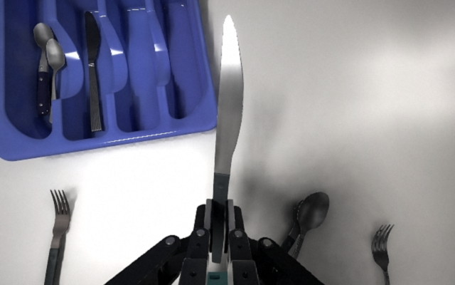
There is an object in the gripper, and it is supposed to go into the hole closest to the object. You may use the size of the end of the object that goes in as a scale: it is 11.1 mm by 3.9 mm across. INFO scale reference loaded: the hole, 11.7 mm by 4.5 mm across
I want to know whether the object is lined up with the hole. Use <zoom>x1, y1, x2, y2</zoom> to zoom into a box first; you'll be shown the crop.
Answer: <zoom>170, 185, 270, 285</zoom>
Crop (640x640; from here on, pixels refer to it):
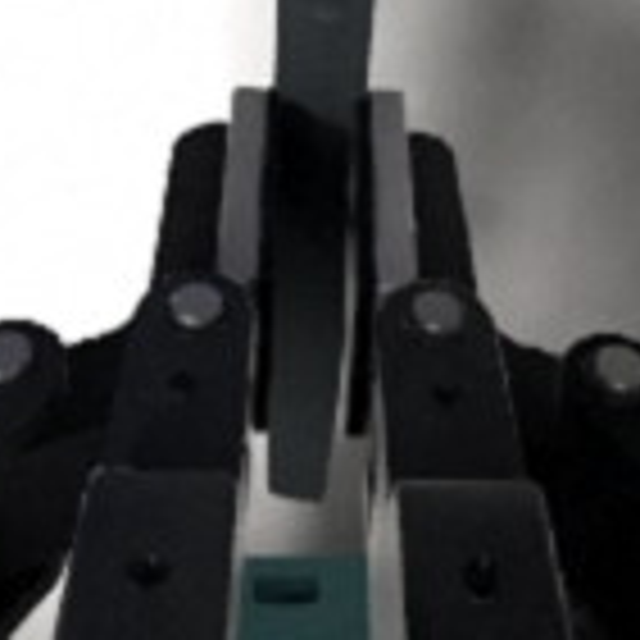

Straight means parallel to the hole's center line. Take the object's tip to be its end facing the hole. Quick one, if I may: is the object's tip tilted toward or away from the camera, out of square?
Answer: Toward

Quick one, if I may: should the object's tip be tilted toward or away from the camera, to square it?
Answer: Away

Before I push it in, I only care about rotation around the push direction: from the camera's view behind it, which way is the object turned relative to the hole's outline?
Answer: Clockwise

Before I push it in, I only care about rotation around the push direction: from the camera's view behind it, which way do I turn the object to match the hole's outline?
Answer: Counterclockwise

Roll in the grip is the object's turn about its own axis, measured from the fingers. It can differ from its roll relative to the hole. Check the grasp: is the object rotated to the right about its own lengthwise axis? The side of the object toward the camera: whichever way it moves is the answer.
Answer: no

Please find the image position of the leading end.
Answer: (296, 493)

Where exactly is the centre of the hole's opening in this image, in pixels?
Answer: (286, 591)

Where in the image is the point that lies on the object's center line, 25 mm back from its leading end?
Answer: (303, 391)

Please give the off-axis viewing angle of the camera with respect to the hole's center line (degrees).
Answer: 27

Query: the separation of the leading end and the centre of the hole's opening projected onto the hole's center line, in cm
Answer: 2.96

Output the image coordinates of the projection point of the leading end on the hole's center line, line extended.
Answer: (292, 489)

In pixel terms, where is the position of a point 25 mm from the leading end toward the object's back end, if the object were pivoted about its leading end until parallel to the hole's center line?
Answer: (301, 396)

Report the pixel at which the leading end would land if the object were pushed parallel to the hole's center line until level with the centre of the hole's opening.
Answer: (290, 595)
